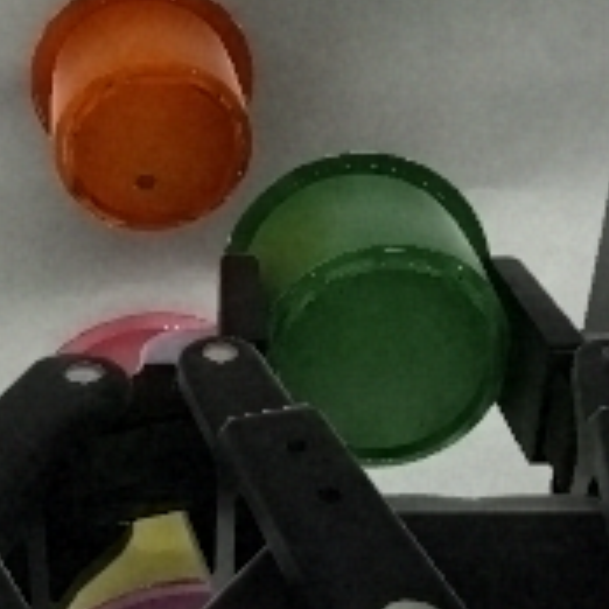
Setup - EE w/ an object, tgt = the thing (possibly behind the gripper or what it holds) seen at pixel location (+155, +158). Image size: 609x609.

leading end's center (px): (354, 279)
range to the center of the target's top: 18.6 cm
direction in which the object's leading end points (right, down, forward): [-0.03, -0.39, 0.92]
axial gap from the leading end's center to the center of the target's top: 21 mm
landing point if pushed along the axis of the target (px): (330, 220)

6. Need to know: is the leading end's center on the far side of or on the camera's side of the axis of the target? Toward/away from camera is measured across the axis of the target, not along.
far side

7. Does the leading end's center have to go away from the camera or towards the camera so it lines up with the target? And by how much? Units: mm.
towards, 28 mm

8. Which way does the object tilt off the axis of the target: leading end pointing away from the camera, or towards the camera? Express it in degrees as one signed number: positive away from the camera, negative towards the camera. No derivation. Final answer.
+17

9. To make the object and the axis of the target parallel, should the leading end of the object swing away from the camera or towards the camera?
towards

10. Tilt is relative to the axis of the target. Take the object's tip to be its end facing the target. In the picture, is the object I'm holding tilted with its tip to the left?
No

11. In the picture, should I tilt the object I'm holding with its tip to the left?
Yes
